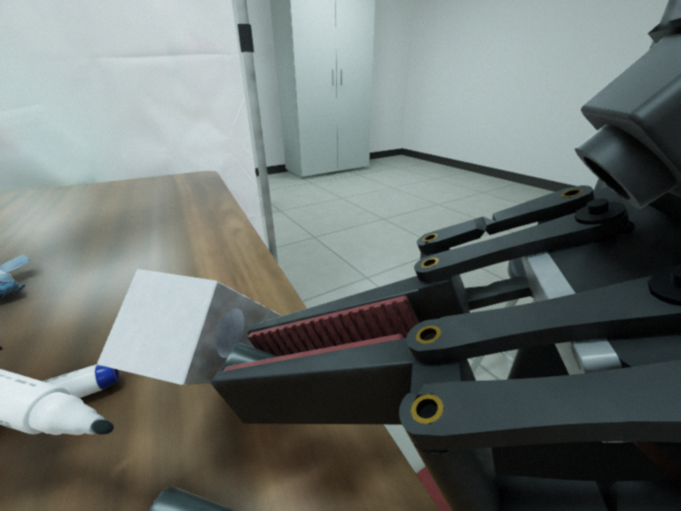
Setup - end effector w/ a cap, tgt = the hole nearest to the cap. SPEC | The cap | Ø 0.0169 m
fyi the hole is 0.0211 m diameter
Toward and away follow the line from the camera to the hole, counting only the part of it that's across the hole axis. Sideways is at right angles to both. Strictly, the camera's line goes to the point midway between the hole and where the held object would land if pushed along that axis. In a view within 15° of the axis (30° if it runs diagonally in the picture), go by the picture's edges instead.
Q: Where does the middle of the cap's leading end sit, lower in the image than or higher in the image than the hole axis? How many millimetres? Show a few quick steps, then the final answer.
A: Leading end at [232, 363], hole at [231, 332]
Gap along the axis ≈ 6.3 mm
Pushed straight in, it lands at [218, 360]
Its miss has a component of 30.2 px down in the image
Scale that way ≈ 2.53 px/mm
Offset = 30.2 / 2.53 = 11.9 mm
Answer: 11.9 mm lower
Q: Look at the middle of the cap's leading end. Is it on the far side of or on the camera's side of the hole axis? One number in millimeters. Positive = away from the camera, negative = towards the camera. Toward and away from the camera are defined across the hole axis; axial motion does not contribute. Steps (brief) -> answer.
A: Leading end at [232, 363], hole at [231, 332]
Gap along the axis ≈ 6.3 mm
Pushed straight in, it lands at [218, 360]
Its miss has a component of 4.2 px towards the camera
Scale that way ≈ 1.22 px/mm
Offset = 4.2 / 1.22 = 3.4 mm
Answer: -3.4
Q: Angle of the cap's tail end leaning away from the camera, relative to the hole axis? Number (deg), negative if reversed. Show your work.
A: Leading end at [232, 363]
10 mm back along its center line: [254, 371]
If it were straight, that would be at [254, 368]
The difference has a component of 1.3 px away from the camera
At about 1.05 px/mm, that's 1.3 / 1.05 = 1.2 mm
Its tail end leans asin(1.2 / 10) = 7° that way, so its leading end points towards the camera
Answer: 7
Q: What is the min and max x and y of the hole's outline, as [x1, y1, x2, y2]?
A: [216, 308, 244, 357]
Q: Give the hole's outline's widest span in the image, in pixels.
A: 51
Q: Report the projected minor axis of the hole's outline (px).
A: 25
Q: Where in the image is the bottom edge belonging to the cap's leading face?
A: [223, 385]
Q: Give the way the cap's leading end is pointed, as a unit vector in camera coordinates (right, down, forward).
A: [-0.96, -0.26, 0.14]
